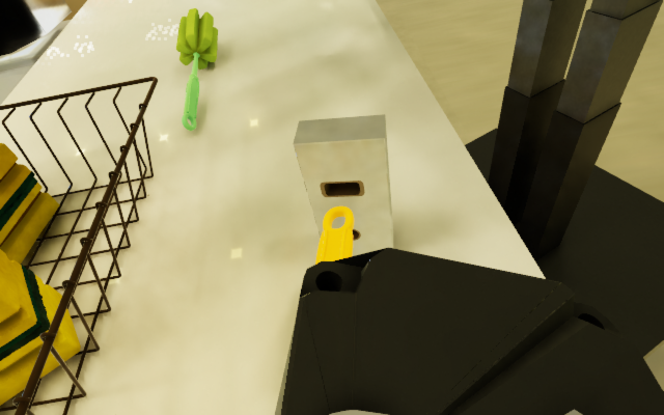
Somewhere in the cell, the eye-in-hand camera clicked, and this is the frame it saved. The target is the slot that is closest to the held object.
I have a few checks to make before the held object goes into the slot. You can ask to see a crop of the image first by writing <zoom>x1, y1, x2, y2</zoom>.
<zoom>300, 170, 420, 290</zoom>
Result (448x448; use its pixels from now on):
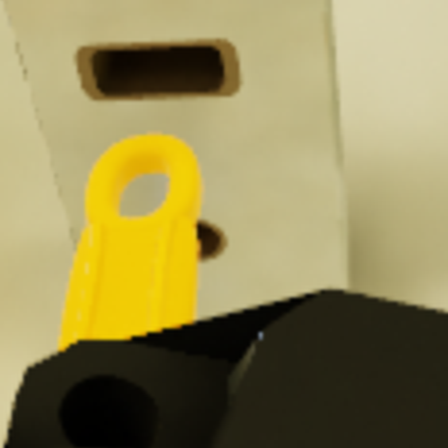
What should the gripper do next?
Tilt the held object's rear end 7° away from the camera, pivoting on its leading end. Twist it 4° clockwise, as seen from its rear end. Move the held object 4.5 mm away from the camera. Then guide it straight in.
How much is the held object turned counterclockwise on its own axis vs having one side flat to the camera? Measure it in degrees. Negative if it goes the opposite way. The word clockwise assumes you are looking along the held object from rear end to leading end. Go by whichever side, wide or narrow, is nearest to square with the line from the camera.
17
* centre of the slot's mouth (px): (158, 71)
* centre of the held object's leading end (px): (150, 144)
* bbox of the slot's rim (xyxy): [91, 45, 225, 95]
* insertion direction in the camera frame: [0.10, -0.74, 0.67]
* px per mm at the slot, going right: 5.8
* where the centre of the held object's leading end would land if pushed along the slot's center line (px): (161, 52)
